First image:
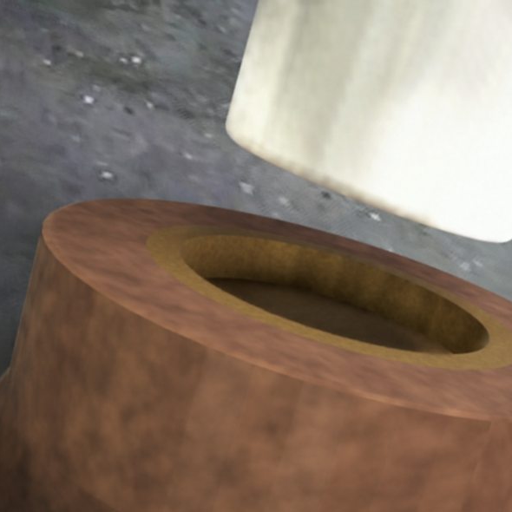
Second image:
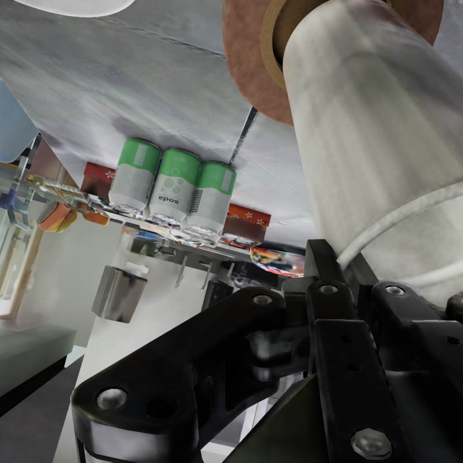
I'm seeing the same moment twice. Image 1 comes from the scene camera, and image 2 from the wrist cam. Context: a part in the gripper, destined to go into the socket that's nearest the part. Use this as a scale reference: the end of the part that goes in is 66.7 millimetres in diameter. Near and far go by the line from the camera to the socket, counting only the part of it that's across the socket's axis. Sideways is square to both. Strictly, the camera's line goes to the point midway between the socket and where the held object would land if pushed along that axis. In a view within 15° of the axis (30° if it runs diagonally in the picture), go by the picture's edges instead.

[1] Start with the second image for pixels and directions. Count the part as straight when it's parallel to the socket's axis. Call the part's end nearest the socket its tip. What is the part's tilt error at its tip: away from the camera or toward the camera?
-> The tip is off by 5° toward the camera.
